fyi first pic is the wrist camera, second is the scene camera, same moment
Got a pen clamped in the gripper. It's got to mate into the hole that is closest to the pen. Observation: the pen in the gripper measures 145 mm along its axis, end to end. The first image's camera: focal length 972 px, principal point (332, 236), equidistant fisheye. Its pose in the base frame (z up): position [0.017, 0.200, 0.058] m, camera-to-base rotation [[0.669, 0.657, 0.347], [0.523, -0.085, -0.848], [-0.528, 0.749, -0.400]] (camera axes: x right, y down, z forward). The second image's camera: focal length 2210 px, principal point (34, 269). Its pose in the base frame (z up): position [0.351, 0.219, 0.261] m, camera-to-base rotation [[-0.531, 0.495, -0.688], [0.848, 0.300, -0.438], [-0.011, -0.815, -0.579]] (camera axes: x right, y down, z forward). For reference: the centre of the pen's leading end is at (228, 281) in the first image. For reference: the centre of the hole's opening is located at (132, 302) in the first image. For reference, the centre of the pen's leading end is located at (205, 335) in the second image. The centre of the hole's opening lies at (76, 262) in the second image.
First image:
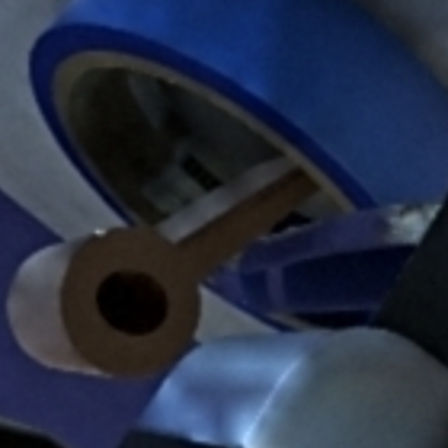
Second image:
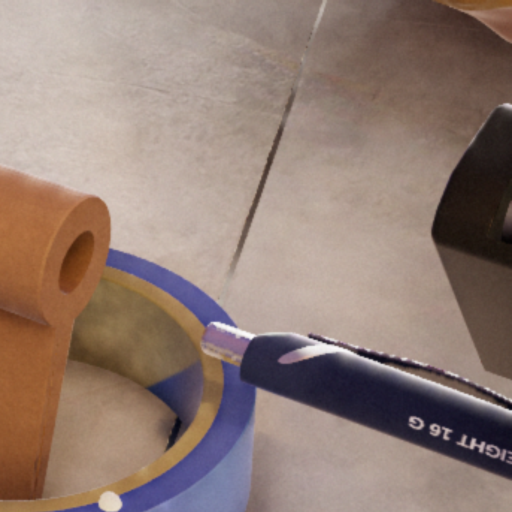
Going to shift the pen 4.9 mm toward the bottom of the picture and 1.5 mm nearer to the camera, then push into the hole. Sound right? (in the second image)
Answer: No. That move goes the wrong way. Shift the pen 4.9 mm toward the top of the picture and 1.5 mm nearer to the camera. Then slide it straight in.
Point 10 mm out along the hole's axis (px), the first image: (153, 300)
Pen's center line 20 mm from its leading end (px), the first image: (296, 272)
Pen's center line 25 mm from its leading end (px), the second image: (328, 380)
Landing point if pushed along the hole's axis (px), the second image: (71, 287)
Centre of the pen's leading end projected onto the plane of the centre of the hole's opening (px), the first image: (157, 288)
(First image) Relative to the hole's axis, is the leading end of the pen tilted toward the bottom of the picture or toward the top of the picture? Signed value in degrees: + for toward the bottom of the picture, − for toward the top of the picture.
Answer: 1
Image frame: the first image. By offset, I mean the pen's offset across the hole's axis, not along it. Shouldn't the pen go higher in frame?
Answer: No
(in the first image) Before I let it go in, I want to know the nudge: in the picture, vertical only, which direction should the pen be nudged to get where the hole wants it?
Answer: Down
